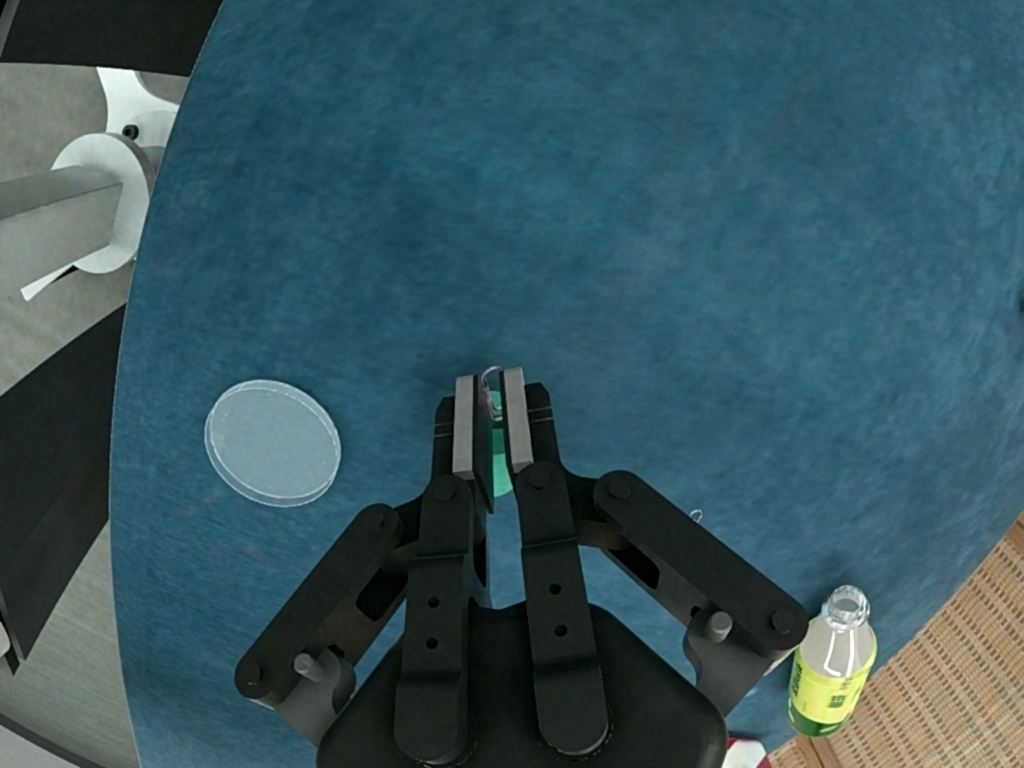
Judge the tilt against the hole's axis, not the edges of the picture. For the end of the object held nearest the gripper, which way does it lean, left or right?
left
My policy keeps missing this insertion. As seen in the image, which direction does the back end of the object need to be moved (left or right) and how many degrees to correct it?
Right, 13 degrees
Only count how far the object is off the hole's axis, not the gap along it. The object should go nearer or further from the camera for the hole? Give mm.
Further, 2.2 mm.
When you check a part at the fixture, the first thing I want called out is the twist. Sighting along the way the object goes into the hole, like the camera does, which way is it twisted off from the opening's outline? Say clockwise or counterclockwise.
counterclockwise
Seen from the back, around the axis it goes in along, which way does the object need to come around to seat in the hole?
Clockwise
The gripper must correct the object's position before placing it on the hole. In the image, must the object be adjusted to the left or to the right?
To the left
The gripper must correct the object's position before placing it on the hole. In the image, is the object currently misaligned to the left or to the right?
To the right
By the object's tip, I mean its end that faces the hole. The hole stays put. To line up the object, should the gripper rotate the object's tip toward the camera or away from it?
Rotate the tip 5° toward the camera.
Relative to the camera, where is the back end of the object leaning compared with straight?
Toward the camera
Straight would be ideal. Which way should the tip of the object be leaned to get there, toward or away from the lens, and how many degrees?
Toward the lens, 5°
